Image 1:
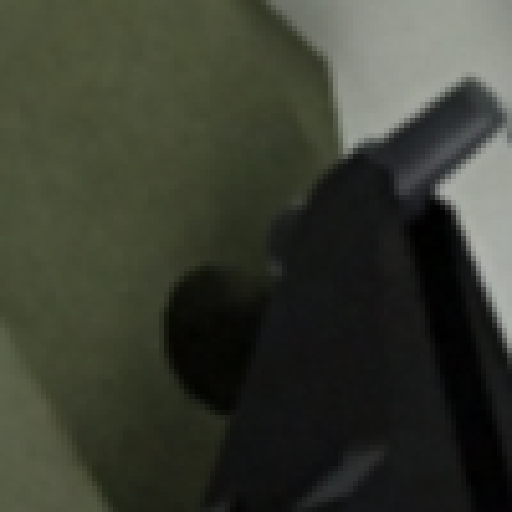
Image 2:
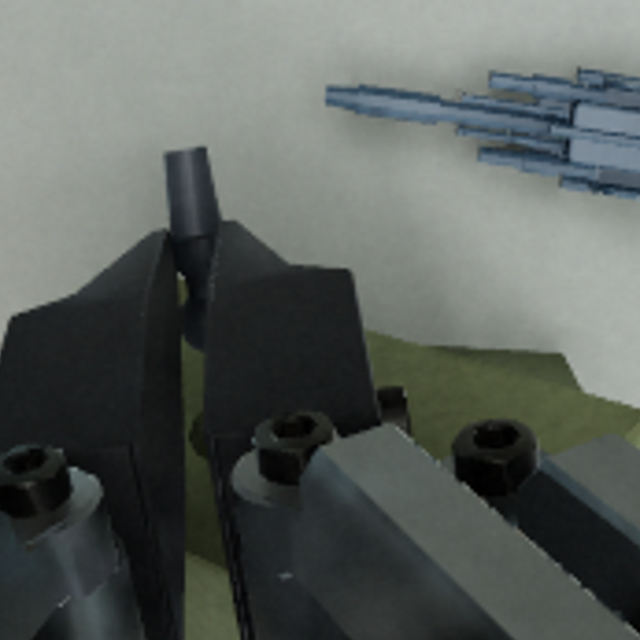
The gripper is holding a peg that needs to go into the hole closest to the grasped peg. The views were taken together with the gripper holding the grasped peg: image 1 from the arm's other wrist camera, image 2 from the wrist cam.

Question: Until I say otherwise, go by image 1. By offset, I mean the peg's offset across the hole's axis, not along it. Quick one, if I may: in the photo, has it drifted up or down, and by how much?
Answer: Up, 3.8 mm
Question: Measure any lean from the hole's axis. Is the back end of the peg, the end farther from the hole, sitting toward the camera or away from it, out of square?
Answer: Away from it
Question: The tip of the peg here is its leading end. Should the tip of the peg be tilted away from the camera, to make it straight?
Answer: Yes
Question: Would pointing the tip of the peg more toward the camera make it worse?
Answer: Yes
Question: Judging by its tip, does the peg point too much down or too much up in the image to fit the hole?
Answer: down
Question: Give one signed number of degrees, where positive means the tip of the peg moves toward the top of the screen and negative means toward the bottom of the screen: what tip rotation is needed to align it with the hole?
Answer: 14
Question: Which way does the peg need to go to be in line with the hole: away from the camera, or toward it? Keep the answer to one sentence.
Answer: It needs to go toward the camera.
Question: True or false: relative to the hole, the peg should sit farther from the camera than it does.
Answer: False
